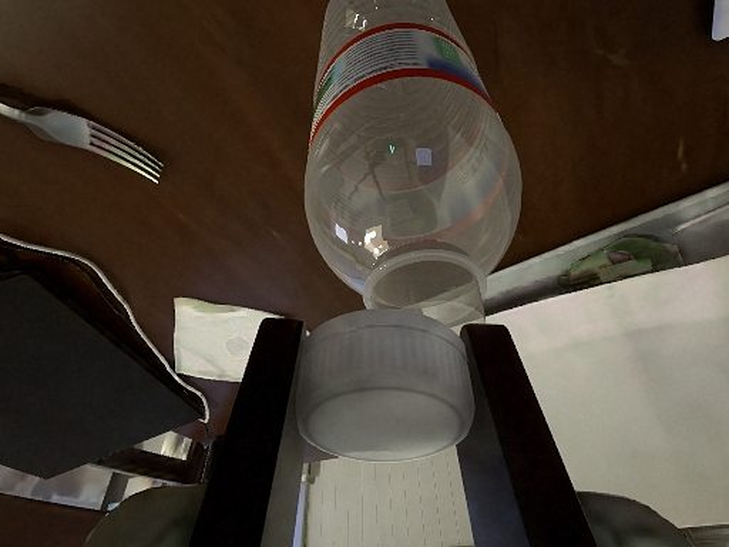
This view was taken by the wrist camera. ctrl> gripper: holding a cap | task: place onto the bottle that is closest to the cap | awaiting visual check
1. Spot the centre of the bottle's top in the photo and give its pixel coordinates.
[430, 334]
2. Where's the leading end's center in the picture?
[382, 363]
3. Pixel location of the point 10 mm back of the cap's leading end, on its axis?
[383, 418]
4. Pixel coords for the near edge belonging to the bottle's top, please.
[429, 300]
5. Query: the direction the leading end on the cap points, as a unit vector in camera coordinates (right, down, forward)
[0.02, -0.68, 0.73]
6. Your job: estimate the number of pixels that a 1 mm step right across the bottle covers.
4.6
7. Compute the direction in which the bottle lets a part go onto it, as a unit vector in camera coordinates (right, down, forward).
[-0.02, -0.76, 0.65]
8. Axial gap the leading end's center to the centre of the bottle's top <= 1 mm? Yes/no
no
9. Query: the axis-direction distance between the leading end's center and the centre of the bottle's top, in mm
13.9 mm
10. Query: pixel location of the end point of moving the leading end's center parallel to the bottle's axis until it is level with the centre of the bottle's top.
[378, 298]
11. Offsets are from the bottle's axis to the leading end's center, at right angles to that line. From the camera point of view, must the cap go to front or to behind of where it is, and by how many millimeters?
To behind, 14.8 mm
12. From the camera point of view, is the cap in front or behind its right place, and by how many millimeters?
In front, 14.8 mm
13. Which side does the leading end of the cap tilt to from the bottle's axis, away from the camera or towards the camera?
away
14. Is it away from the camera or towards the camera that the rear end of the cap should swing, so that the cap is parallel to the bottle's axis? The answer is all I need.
away
